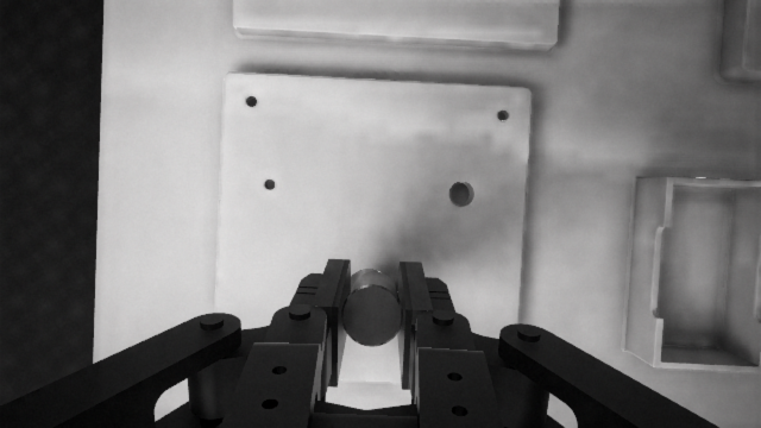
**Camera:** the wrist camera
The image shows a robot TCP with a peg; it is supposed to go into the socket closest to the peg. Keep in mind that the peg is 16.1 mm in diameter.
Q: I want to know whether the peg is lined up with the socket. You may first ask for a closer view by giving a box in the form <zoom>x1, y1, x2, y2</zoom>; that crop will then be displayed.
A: <zoom>300, 220, 440, 360</zoom>
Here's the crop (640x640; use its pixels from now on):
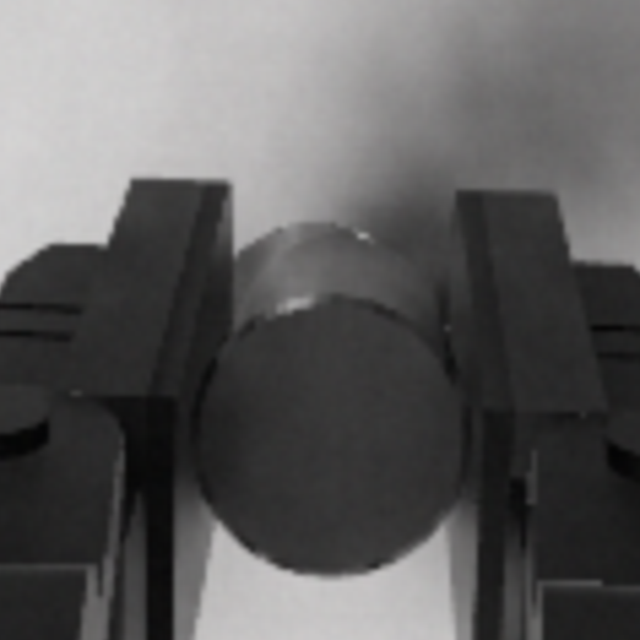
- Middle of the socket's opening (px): [314, 331]
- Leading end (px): [339, 337]
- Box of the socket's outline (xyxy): [206, 224, 421, 437]
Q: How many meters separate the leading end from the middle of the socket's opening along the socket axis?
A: Hard to tell when looking along the axis: probably 0.0000 to 0.0120 m. A side view would settle it.
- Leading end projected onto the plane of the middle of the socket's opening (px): [339, 329]
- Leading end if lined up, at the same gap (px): [313, 339]
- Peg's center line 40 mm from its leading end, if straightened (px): [335, 466]
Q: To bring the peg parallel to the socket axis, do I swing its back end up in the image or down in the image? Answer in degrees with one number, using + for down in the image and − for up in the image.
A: 4.6
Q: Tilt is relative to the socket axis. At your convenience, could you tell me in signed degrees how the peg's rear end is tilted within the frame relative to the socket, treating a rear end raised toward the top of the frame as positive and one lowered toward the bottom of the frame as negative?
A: +4.6°
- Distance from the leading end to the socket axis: 0.0020 m
